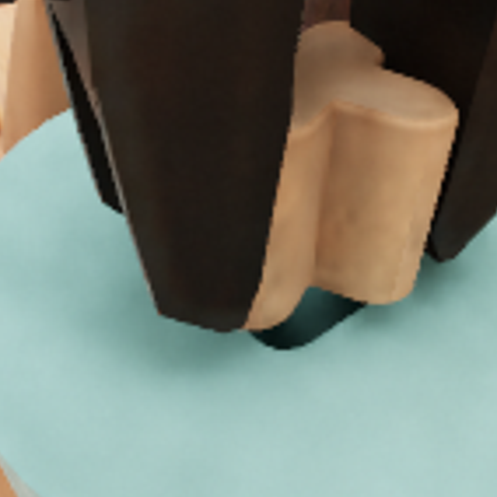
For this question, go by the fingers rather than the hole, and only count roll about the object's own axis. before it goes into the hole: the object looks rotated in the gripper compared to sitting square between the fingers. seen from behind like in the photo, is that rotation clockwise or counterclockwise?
clockwise
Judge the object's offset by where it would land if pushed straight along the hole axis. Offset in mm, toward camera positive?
2.8 mm
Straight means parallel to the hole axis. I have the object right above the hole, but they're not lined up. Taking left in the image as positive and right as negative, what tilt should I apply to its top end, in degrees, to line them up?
-2.8°
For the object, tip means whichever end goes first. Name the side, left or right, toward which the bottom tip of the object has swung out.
right
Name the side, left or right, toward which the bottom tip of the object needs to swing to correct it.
left
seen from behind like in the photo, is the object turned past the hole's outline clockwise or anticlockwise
clockwise
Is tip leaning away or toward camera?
toward
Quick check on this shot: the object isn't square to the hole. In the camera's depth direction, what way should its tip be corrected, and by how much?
Away from the camera, 4.1°
